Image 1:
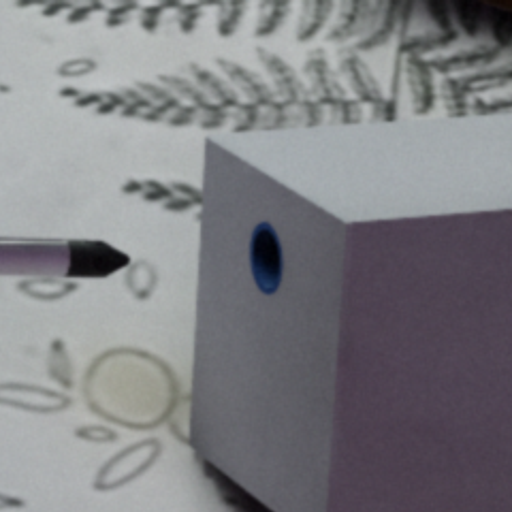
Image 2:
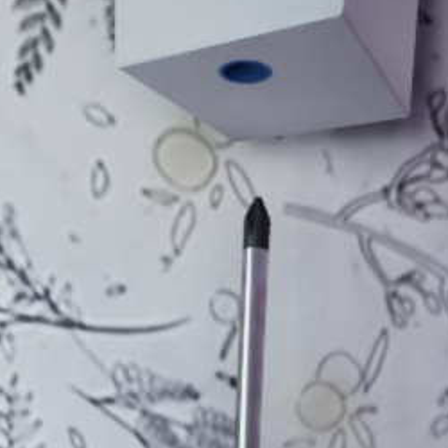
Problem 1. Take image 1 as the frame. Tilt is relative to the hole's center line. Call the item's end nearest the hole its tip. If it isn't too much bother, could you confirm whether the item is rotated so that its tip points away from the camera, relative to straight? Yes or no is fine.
Yes
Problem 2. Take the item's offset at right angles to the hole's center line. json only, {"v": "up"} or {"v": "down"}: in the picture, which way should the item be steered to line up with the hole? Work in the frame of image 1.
{"v": "down"}
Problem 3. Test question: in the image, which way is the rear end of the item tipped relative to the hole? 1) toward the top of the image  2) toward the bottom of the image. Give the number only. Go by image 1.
1
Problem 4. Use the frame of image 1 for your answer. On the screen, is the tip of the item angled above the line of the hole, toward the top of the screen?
No
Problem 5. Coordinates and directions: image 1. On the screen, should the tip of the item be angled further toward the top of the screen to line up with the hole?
Yes
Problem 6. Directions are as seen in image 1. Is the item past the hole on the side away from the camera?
No
